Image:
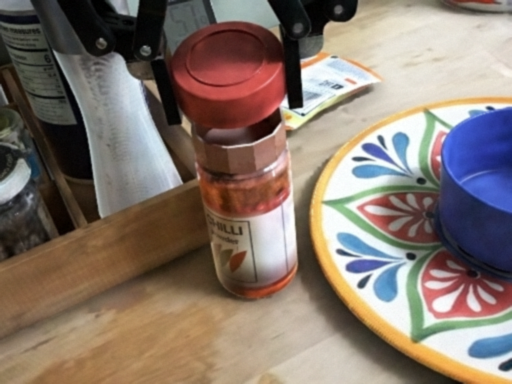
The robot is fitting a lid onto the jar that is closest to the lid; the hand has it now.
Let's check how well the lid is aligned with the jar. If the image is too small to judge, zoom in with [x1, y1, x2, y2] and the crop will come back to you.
[160, 10, 370, 220]
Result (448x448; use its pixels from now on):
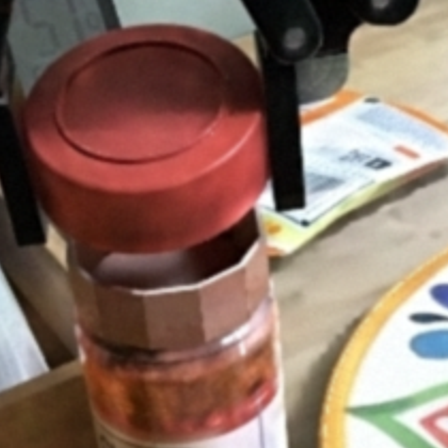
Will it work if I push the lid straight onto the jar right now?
Not yet. Swing the lid's tail end 14° away from the camera, pivoting on its leading end. Then guide it straight on.
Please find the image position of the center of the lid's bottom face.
x=153, y=165
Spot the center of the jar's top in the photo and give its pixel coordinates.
x=164, y=233
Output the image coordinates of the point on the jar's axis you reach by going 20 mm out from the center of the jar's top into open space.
x=153, y=162
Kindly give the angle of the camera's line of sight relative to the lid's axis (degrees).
46°
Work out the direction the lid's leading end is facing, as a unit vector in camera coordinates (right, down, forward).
[0.10, 0.58, 0.81]
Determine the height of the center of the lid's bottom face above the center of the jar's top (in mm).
18.8 mm
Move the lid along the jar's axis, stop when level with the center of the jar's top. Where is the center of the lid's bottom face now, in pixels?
x=163, y=231
